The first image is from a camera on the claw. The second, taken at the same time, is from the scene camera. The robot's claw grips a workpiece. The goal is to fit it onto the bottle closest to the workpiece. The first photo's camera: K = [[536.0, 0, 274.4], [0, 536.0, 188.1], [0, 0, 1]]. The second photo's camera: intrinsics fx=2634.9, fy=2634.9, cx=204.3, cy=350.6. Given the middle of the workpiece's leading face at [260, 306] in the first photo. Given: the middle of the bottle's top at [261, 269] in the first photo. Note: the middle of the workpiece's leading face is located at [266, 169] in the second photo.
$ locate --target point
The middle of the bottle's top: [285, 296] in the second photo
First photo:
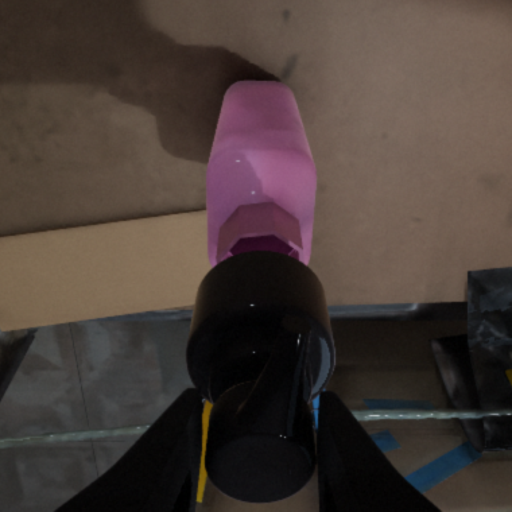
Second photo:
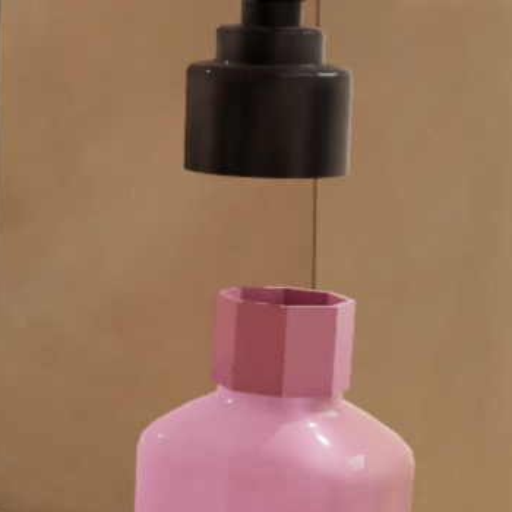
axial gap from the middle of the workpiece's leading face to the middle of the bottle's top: 26.6 mm

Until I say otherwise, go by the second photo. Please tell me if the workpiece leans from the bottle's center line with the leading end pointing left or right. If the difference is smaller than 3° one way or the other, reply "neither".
neither

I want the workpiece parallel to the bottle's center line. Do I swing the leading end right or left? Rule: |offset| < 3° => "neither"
neither
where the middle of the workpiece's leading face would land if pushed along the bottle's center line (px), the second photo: [258, 292]
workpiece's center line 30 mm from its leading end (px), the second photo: [271, 28]
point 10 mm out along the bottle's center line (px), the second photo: [288, 250]

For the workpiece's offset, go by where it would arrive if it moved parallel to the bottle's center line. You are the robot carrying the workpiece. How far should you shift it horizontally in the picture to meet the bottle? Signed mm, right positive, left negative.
+5.9 mm

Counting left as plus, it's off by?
5.9 mm

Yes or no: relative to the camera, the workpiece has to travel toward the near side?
Yes
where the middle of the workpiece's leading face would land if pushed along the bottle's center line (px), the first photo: [260, 252]
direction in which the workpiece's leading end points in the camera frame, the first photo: [-0.02, -0.42, 0.91]
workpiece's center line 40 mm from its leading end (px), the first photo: [260, 429]
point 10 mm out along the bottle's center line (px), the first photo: [261, 288]

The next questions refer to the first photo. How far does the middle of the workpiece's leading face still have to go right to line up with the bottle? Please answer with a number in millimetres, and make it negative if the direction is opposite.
+0.3

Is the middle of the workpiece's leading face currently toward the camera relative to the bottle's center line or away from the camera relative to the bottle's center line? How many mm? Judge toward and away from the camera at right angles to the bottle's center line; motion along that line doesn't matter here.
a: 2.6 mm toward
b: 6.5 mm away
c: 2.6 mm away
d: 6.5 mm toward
d
